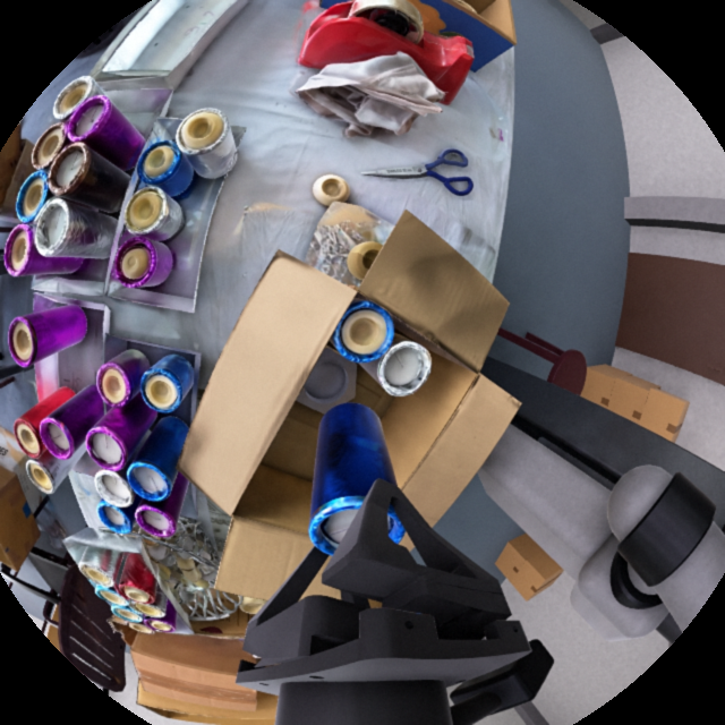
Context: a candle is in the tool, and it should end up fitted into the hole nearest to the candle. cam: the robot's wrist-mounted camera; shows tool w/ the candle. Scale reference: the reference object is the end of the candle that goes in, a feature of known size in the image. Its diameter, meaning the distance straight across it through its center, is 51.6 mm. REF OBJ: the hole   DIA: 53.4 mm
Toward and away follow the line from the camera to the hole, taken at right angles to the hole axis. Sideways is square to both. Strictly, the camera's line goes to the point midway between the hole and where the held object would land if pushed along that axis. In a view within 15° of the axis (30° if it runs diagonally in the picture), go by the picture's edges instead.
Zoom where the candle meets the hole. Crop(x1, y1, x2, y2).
crop(210, 290, 470, 550)
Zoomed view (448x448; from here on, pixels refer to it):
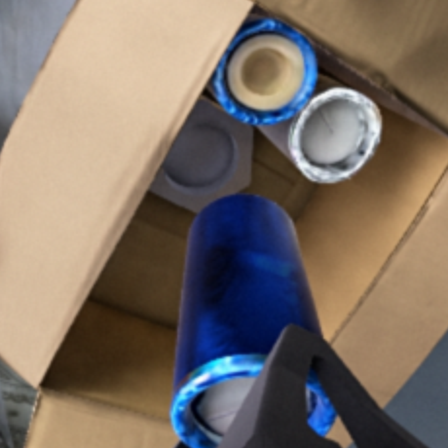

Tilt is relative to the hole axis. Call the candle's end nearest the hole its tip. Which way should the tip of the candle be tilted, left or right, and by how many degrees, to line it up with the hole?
Left, 13 degrees

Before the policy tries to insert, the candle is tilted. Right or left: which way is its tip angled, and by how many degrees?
Right, 13 degrees

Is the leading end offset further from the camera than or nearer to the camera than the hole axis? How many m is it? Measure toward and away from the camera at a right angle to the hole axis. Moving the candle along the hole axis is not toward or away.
further, 0.0020 m

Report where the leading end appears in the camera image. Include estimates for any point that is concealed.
(242, 239)

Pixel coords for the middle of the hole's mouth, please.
(200, 159)

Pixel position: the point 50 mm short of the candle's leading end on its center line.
(246, 305)

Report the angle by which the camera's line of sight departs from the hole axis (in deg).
23°

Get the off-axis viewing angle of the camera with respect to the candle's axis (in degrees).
32°

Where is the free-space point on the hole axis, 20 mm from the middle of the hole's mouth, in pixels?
(206, 170)

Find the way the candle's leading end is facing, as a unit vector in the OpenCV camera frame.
[-0.07, -0.32, 0.95]

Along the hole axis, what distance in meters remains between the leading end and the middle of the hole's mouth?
Can't tell exactly from this far: roughly 0.0780 to 0.1130 m. A closer look would settle it.

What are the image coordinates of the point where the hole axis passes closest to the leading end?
(242, 235)

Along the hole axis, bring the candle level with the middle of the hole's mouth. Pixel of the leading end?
(200, 162)

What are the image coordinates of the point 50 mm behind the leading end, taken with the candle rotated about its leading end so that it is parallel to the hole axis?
(275, 299)
